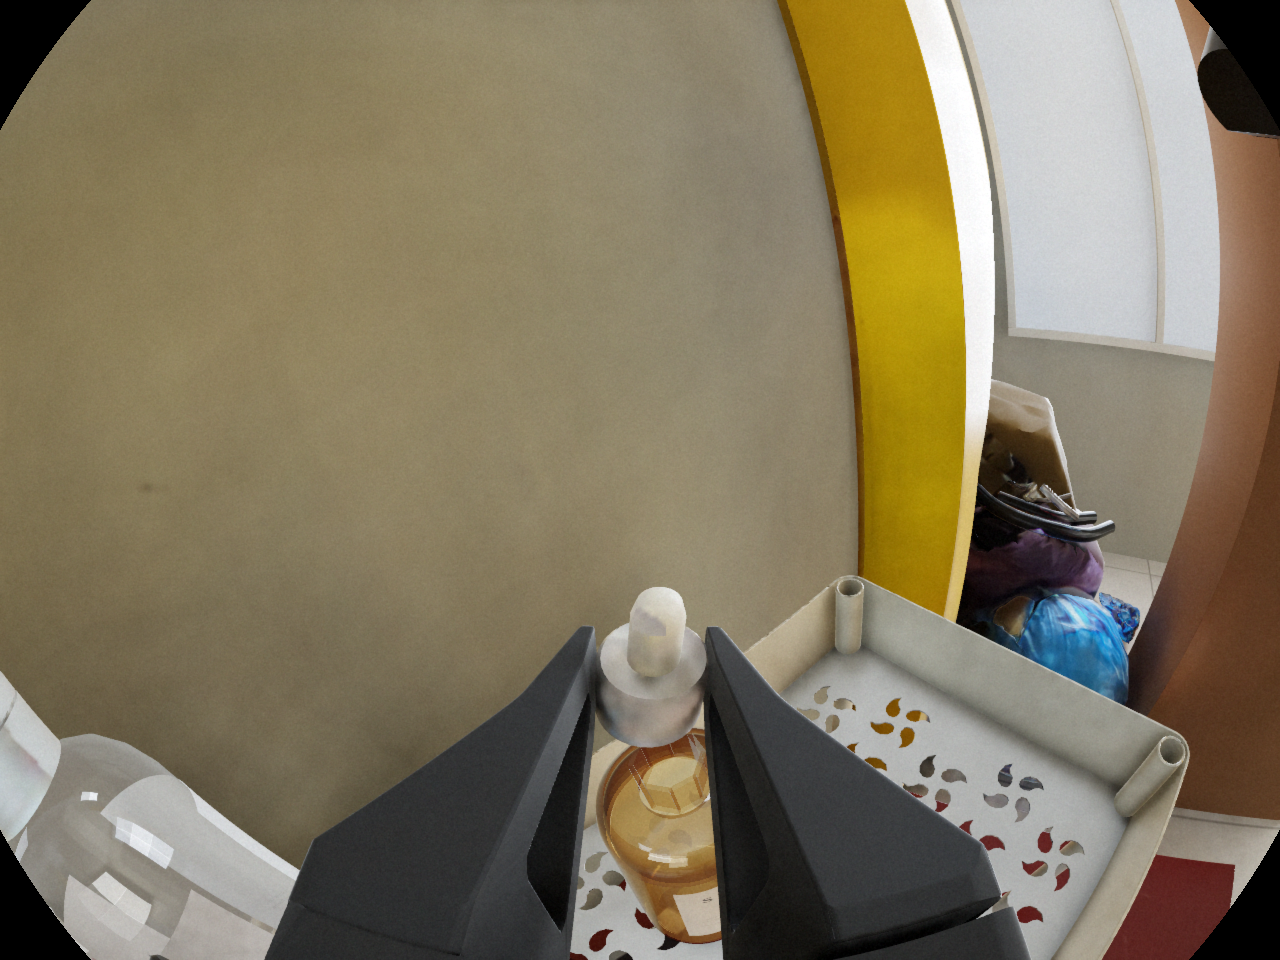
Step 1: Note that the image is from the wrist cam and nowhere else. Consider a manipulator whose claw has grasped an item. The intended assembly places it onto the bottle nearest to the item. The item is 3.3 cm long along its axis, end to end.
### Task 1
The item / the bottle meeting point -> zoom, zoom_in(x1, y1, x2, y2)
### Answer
zoom_in(480, 540, 780, 840)
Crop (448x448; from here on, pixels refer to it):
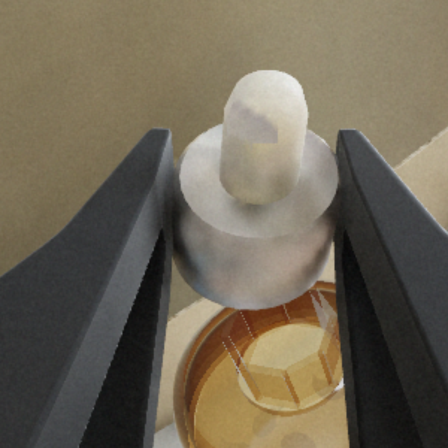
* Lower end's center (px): x=251, y=241
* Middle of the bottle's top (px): x=278, y=326
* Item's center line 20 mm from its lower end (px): x=251, y=160
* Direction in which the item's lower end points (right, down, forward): [0.01, 0.86, 0.52]
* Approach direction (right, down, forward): [0.22, 0.88, 0.42]
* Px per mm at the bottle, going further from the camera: 4.8
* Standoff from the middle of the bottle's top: 19 mm
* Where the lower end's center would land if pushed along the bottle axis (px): x=275, y=307
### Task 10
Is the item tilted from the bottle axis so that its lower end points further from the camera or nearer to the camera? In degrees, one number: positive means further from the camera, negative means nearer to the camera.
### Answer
8
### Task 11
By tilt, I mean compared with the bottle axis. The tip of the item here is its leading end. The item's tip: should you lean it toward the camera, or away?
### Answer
toward
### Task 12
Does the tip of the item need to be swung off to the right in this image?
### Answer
Yes.
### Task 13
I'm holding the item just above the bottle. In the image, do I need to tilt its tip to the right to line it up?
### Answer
Yes
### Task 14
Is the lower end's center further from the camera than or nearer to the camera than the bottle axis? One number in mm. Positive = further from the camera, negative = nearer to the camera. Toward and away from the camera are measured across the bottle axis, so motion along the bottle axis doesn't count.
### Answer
4
